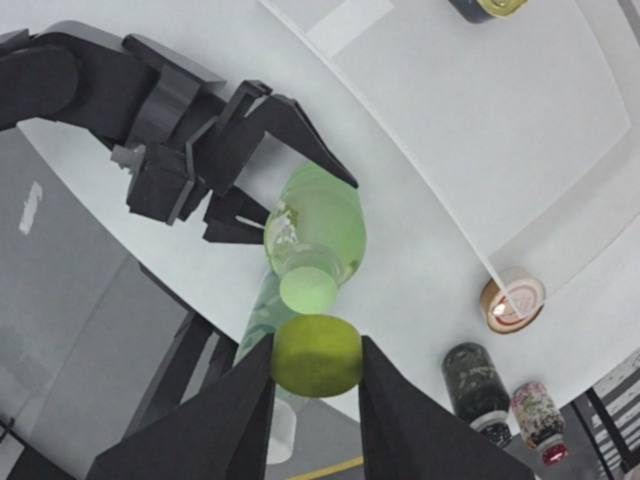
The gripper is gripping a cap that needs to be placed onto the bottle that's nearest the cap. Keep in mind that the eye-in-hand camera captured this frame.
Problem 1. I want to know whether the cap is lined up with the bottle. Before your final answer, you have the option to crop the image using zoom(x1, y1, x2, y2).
zoom(200, 210, 390, 400)
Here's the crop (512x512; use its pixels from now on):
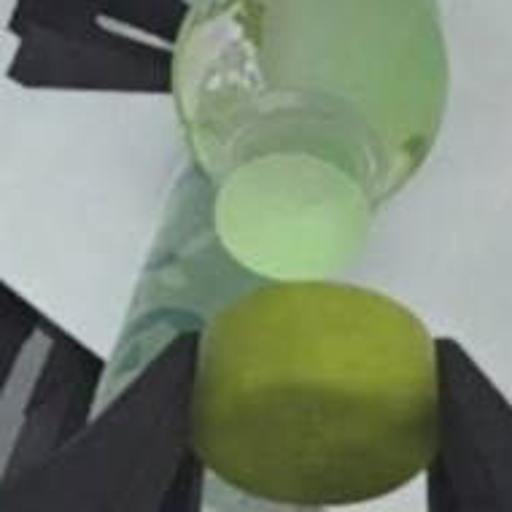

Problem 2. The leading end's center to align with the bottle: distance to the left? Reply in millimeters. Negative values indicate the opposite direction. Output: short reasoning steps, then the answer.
Leading end at [317, 362], bottle at [292, 220]
Gap along the axis ≈ 36.3 mm
Pushed straight on, it lands at [327, 206]
Its miss has a component of 33.6 px to the right
Scale that way ≈ 6.15 px/mm
Offset = 33.6 / 6.15 = 5.5 mm
Answer: +5.5

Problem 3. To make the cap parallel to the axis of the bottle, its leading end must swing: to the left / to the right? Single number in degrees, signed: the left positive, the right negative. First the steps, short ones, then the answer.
Leading end at [317, 362]
10 mm back along its center line: [314, 426]
If it were straight, that would be at [313, 419]
The difference has a component of 1.6 px to the right
At about 8.43 px/mm, that's 1.6 / 8.43 = 0.2 mm
Its rear end leans asin(0.2 / 10) = 1° that way, so its leading end points to the left
Answer: -1

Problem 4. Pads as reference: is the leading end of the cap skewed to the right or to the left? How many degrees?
right, 1 deg

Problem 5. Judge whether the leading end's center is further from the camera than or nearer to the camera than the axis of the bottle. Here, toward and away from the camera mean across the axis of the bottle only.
nearer

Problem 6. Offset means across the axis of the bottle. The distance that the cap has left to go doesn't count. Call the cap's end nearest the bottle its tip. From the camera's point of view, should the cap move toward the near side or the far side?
Toward the far side.

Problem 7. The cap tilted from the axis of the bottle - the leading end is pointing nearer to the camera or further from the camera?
nearer

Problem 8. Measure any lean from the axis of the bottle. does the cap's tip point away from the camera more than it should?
no

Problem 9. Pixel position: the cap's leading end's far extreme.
[309, 428]

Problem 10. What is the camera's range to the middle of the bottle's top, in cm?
14.2 cm

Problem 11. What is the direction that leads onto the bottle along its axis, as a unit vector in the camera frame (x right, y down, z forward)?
[0.04, -0.43, 0.90]
